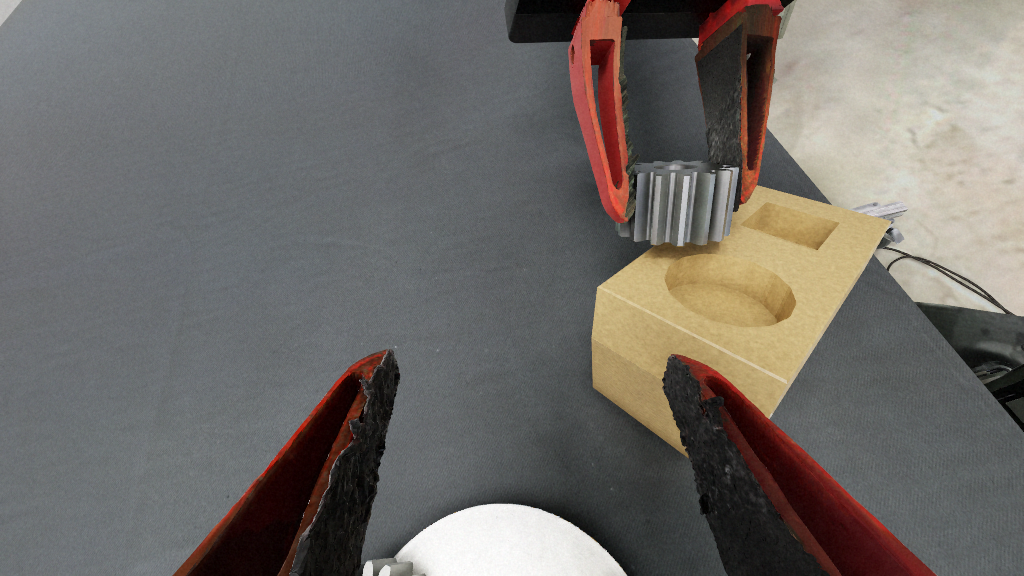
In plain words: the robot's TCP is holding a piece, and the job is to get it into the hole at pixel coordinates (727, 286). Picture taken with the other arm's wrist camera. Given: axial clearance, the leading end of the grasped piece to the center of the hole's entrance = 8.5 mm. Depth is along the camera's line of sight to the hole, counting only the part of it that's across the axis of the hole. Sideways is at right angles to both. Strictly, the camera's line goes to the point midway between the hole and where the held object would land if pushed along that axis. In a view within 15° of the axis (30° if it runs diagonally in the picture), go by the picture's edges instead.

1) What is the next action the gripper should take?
Tilt the piece's rear end 8.0° to the right and 13.0° nearer to the camera, pivoting on its leading end. Shift the piece 24.7 mm to the right and 16.4 mm nearer to the camera. Then slide it straight in.
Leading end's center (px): (670, 231)
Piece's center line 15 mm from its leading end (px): (673, 193)
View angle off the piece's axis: 75.2°
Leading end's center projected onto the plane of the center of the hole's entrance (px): (666, 249)
